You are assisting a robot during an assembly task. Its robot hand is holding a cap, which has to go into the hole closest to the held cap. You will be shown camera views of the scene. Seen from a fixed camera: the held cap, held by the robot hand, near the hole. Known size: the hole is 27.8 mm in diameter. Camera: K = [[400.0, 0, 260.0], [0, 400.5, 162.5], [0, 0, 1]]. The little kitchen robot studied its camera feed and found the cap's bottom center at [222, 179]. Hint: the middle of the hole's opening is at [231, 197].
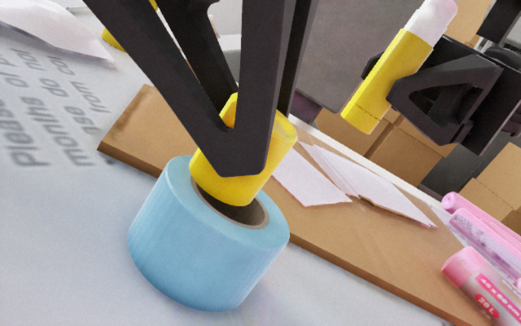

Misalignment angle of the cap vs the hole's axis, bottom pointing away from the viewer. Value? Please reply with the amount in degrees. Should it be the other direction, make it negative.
5
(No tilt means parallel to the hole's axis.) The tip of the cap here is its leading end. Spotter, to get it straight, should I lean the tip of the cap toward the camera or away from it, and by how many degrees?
Toward the camera, 5°
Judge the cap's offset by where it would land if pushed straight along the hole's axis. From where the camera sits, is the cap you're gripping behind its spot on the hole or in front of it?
Behind
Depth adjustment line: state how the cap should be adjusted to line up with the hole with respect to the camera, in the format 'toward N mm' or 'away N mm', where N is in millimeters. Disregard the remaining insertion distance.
toward 2.6 mm
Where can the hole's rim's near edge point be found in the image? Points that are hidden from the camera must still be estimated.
[221, 213]
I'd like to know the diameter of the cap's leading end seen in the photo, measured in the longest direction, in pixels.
73 px
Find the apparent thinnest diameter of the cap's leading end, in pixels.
35 px
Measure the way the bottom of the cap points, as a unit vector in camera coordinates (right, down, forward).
[-0.54, 0.74, 0.39]
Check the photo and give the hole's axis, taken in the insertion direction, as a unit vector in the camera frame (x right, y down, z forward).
[-0.53, 0.79, 0.31]
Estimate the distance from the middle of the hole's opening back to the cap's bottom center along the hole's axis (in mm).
2.6 mm
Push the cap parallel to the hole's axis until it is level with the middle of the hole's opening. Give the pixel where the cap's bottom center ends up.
[218, 185]
